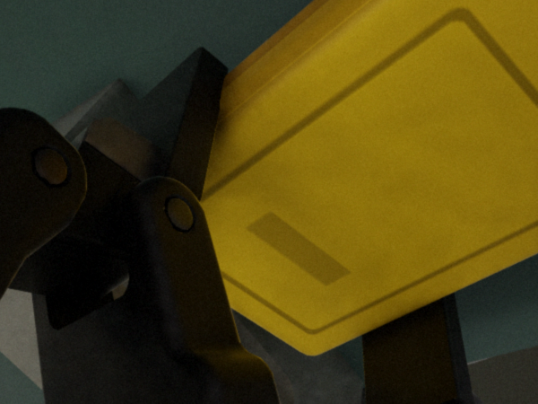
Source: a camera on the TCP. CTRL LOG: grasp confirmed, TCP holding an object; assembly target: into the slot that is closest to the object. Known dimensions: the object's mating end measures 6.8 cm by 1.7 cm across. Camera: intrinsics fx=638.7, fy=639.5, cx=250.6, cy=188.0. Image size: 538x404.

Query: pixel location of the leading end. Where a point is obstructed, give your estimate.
(213, 275)
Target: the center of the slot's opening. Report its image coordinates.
(209, 329)
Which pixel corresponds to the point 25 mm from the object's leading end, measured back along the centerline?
(290, 227)
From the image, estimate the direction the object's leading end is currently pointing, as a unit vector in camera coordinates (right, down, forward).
[-0.69, 0.48, 0.53]
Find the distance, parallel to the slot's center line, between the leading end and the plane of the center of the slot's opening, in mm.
10 mm
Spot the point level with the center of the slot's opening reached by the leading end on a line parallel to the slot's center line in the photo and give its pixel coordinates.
(182, 288)
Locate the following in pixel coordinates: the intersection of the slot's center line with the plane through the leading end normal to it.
(240, 318)
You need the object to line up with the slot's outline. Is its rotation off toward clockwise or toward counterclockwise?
It's off toward counterclockwise.
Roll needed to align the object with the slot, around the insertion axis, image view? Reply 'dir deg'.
cw 12
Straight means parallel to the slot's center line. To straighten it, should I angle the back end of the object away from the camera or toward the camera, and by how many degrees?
Away from the camera, 5 degrees
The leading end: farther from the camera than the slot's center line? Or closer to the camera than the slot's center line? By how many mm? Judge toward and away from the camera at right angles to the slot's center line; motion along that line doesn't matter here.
5 mm closer
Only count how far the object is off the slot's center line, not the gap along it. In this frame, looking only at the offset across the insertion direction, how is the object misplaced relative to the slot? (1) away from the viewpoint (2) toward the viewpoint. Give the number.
2
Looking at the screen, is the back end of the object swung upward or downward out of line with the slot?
upward
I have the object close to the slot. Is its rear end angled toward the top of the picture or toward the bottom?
Top
